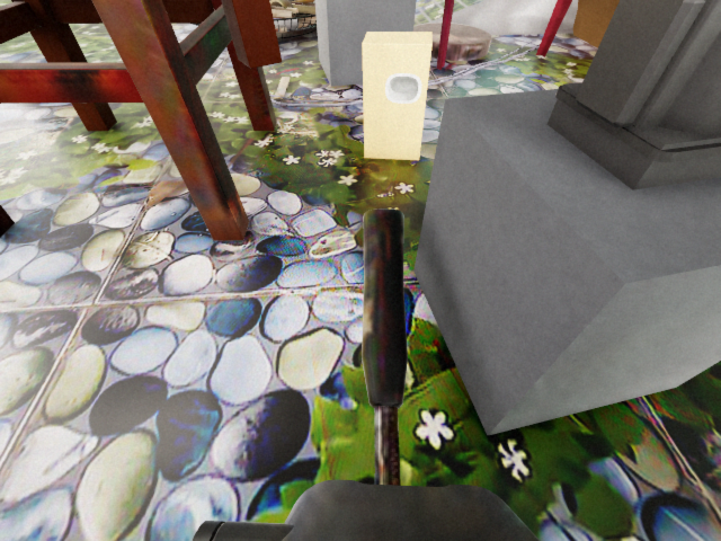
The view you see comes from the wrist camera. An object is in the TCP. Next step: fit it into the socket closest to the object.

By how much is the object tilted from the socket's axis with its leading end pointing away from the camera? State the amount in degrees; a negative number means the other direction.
-13
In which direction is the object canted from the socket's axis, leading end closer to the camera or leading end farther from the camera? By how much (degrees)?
13° closer
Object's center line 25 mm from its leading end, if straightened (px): [380, 240]
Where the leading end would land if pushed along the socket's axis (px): [399, 100]
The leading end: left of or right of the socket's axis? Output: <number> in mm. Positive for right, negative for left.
-2.4
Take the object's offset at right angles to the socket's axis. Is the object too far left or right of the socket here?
left
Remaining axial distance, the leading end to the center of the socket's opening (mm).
Can't tell exactly from this far: probably 189 to 232 mm. A closer look would settle it.
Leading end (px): [383, 216]
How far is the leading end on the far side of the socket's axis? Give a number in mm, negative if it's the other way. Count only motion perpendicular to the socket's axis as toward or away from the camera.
12.6
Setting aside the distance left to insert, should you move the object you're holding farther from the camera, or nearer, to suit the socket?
Nearer
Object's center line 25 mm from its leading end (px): [383, 246]
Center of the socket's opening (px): [403, 88]
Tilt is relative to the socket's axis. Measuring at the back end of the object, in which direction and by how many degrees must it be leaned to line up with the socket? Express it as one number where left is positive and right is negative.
+6°
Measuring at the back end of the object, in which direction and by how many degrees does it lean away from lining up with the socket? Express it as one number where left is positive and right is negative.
-6°
